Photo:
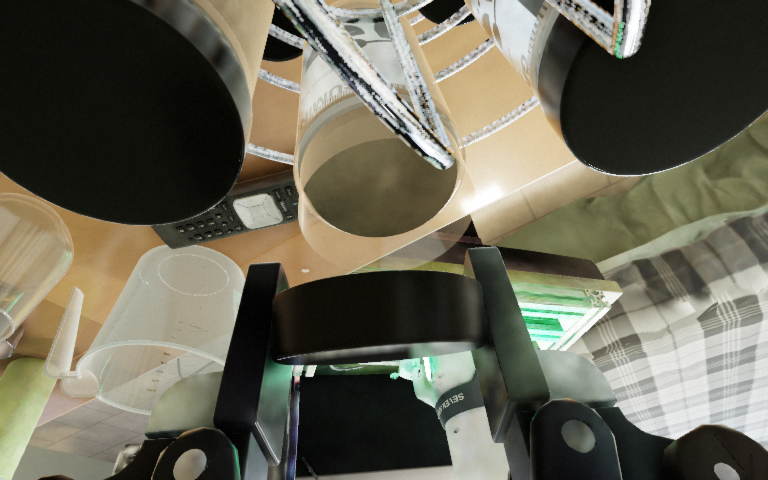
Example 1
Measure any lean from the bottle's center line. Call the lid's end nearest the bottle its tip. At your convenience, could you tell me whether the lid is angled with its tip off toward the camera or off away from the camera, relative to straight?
Toward
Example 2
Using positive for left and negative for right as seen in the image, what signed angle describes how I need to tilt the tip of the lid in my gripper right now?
3.0°
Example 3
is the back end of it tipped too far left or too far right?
left
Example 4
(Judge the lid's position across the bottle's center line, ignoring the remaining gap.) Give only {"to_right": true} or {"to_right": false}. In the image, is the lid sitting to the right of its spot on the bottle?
{"to_right": false}
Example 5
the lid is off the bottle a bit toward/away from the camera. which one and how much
away, 11.6 mm
